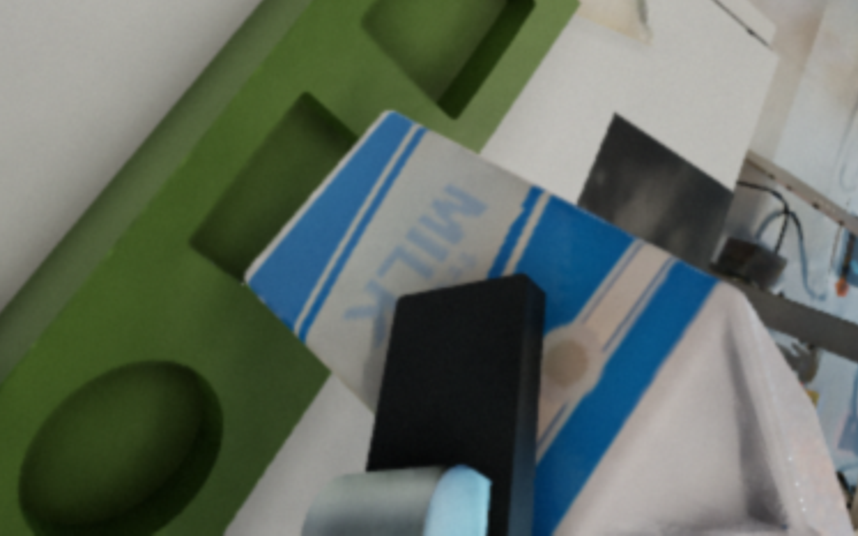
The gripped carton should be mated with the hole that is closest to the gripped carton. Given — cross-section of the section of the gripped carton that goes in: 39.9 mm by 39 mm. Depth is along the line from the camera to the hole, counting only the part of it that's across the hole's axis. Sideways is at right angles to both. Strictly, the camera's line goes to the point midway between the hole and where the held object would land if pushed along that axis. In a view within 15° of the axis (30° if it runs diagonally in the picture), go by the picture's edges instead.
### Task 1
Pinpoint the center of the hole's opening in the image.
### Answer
[308, 212]
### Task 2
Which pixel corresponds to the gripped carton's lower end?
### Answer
[372, 239]
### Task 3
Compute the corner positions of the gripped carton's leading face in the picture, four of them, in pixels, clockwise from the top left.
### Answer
[384, 105], [482, 211], [362, 364], [237, 275]
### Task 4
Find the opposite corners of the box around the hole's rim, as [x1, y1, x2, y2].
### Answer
[182, 87, 412, 330]
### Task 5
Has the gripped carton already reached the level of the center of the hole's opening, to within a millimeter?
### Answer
no
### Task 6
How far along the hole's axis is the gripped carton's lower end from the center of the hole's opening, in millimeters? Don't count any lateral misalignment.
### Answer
35.3 mm
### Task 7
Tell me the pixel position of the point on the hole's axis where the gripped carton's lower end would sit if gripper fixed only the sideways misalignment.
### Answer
[395, 257]
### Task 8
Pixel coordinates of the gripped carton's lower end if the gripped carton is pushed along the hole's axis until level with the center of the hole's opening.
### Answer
[287, 195]
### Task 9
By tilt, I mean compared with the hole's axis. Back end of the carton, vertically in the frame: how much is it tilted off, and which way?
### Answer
6°, down
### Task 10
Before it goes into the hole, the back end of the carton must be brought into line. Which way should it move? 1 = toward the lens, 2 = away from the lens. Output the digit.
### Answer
1
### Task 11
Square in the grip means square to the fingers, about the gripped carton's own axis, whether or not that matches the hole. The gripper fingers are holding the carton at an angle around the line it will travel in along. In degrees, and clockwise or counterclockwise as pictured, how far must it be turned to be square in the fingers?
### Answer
2 degrees, counterclockwise
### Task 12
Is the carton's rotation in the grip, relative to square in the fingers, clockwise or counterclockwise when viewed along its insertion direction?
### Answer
Clockwise
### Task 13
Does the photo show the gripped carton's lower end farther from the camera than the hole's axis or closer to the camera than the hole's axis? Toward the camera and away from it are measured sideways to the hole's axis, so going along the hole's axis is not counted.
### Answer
closer
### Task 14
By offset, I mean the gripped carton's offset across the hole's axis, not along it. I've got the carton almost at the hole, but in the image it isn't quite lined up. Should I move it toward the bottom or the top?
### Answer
bottom
